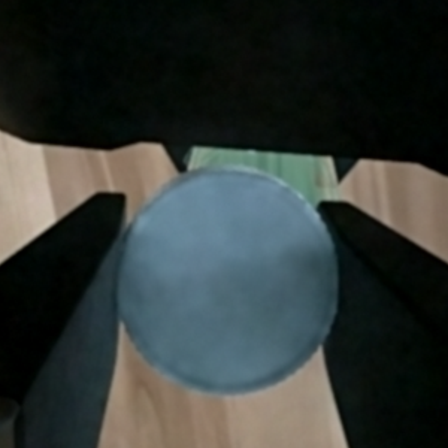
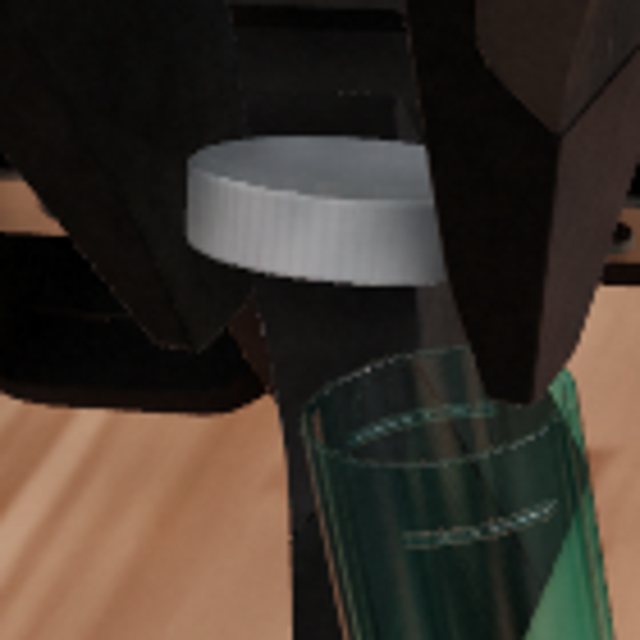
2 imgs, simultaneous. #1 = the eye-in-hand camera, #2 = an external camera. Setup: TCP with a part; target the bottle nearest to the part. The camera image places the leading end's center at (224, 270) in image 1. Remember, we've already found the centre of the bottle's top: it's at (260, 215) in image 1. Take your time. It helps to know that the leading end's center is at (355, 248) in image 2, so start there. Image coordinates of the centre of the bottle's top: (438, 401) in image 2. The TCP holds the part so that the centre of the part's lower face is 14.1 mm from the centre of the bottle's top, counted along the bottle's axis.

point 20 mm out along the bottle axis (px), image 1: (260, 287)
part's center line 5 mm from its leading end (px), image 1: (227, 280)
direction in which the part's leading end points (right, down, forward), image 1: [-0.03, 0.01, 1.00]
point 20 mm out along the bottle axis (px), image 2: (400, 176)
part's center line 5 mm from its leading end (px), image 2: (357, 187)
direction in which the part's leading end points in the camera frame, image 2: [-0.11, 0.94, 0.32]
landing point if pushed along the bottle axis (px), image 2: (383, 405)
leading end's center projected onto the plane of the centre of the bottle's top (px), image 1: (228, 221)
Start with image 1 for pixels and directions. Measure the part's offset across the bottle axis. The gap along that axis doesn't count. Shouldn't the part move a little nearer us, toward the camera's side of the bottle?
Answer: Yes
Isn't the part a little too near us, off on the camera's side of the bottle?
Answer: No
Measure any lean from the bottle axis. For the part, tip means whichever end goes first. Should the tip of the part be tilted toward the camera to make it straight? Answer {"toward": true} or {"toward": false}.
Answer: {"toward": true}
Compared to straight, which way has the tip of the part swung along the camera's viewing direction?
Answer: Away from the camera
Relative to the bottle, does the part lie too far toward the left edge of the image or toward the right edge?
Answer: It lies too far toward the left edge.
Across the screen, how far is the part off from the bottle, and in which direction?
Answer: 4.3 mm to the left
